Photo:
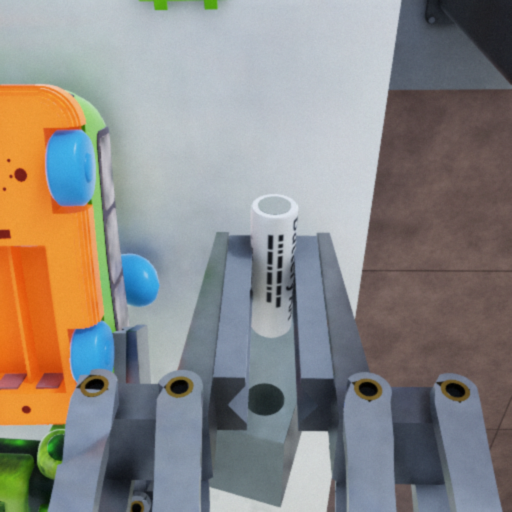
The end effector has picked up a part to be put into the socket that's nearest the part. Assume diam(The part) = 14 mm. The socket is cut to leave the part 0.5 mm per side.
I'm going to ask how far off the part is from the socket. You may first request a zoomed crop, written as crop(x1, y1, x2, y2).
crop(90, 212, 390, 512)
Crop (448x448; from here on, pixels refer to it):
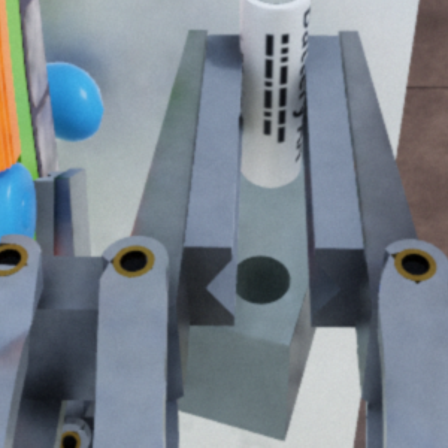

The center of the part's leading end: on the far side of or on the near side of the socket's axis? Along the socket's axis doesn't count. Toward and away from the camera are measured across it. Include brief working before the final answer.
Leading end at (270, 171), socket at (260, 279)
Gap along the axis ≈ 33.9 mm
Pushed straight in, it lands at (267, 264)
Its miss has a component of 15.0 px to the far side
Scale that way ≈ 3.14 px/mm
Offset = 15.0 / 3.14 = 4.8 mm
Answer: Far side

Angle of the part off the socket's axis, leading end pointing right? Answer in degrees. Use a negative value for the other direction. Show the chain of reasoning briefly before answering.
Leading end at (270, 171)
30 mm back along its center line: (273, 70)
If it were straight, that would be at (272, 70)
The difference has a component of 0.6 px right
At about 4.7 px/mm, that's 0.6 / 4.7 = 0.1 mm
Its back end leans asin(0.1 / 30) = 0° that way
Answer: 0

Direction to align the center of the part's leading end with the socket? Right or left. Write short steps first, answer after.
Leading end at (270, 171), socket at (260, 279)
Gap along the axis ≈ 33.9 mm
Pushed straight in, it lands at (267, 264)
Its miss has a component of 6.7 px right
Scale that way ≈ 3.89 px/mm
Offset = 6.7 / 3.89 = 1.7 mm
Answer: Left
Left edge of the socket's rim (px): (231, 278)
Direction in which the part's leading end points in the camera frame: [-0.01, 0.79, 0.61]
